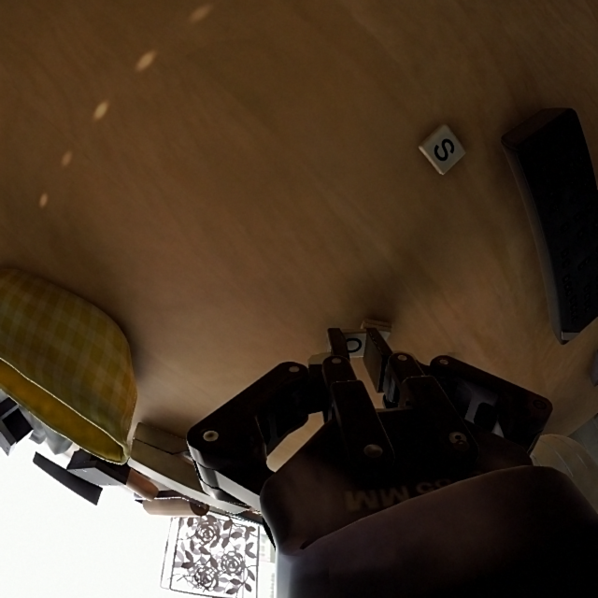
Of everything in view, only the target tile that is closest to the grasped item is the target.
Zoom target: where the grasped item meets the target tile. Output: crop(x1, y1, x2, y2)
crop(260, 270, 400, 410)
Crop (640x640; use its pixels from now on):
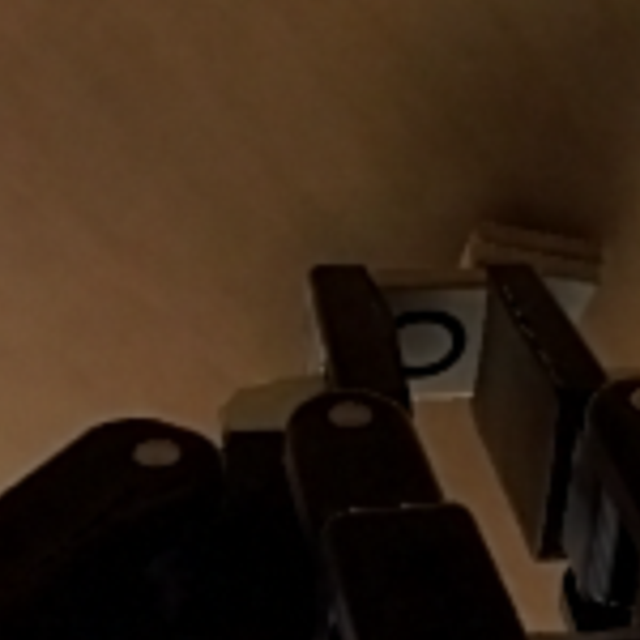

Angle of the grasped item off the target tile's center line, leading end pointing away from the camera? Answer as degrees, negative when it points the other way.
4

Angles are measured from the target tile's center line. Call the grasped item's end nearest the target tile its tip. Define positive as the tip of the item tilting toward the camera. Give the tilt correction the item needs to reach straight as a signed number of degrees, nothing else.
4

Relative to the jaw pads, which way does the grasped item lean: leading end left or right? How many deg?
Unclear from this view: probably between 19° left and 13° right. A closer look or another angle would help.

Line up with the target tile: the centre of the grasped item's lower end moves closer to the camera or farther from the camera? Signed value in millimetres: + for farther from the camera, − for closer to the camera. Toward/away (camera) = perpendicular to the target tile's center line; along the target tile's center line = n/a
7

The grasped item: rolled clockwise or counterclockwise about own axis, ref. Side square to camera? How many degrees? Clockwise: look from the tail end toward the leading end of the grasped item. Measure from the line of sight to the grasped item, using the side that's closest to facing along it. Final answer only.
18° clockwise

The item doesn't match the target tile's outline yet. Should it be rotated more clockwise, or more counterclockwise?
It should be rotated more clockwise.

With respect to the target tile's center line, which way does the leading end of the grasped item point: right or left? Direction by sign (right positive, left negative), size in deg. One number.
-1

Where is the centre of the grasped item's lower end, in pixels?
(415, 325)

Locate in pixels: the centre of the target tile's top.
(515, 323)

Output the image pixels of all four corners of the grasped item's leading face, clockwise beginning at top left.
(348, 265), (496, 263), (477, 380), (337, 383)

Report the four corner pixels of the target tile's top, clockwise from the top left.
(477, 256), (607, 280), (549, 384), (424, 364)

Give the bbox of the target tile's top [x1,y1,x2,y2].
[424, 256, 607, 384]

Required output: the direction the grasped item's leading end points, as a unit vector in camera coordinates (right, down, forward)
[-0.02, -0.48, 0.88]

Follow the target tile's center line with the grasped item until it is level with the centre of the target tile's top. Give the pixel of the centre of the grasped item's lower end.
(412, 311)
